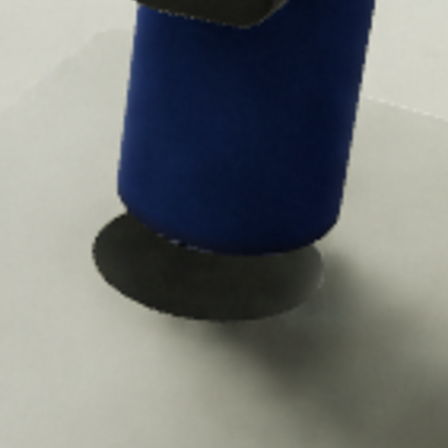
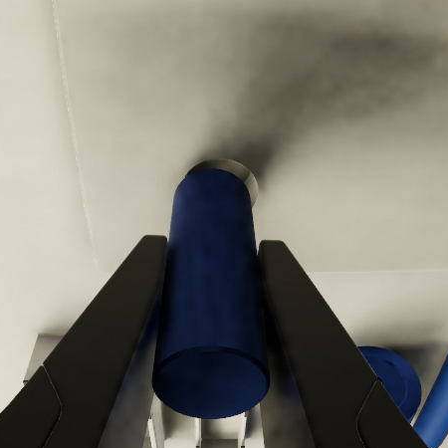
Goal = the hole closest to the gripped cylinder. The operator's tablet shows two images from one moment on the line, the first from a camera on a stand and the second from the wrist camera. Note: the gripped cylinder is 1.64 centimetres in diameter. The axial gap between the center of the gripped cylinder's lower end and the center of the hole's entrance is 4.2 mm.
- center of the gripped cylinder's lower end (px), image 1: [227, 200]
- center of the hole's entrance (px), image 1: [208, 257]
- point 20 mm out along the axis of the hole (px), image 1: [233, 11]
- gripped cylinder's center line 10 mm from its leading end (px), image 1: [244, 79]
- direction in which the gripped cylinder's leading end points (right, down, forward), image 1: [-0.08, 0.85, 0.51]
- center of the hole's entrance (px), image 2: [219, 192]
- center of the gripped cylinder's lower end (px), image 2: [212, 201]
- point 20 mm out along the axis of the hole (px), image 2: [221, 249]
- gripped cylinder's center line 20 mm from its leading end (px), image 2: [212, 259]
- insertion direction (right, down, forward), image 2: [0.06, -0.60, 0.80]
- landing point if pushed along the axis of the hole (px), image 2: [211, 191]
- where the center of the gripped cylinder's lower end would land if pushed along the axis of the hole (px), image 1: [222, 249]
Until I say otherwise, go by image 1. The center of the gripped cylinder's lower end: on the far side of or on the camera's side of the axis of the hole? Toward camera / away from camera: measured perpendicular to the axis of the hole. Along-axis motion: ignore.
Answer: far side
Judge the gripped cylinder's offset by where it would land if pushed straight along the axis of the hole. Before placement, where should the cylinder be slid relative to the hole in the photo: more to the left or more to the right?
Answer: It should be slid more to the left.
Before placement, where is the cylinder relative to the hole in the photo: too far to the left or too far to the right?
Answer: It's too far to the right.
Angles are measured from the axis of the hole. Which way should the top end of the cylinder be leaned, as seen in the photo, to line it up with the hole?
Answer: Left
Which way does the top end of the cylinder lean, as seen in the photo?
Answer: Right
